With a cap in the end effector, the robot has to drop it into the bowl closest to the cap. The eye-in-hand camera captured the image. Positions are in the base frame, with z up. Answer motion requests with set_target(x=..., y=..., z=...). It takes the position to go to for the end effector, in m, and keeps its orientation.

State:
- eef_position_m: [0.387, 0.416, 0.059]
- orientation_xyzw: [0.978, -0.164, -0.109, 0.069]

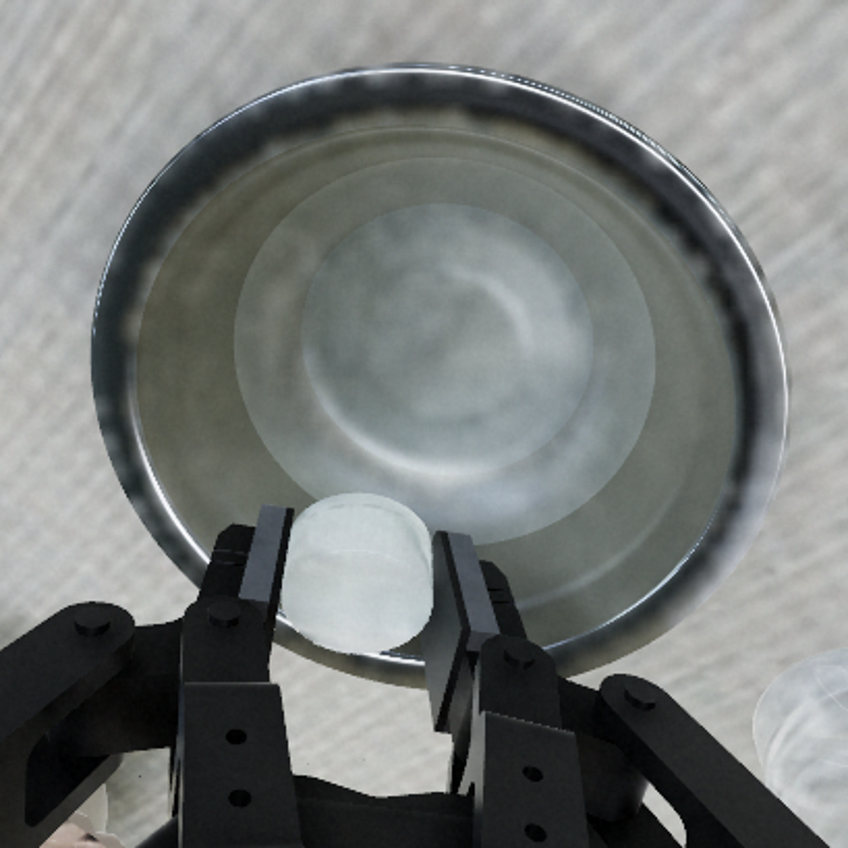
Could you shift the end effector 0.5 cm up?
set_target(x=0.387, y=0.416, z=0.064)
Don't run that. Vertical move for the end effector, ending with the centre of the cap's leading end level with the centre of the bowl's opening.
set_target(x=0.387, y=0.416, z=0.056)
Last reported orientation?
[0.978, -0.164, -0.109, 0.069]
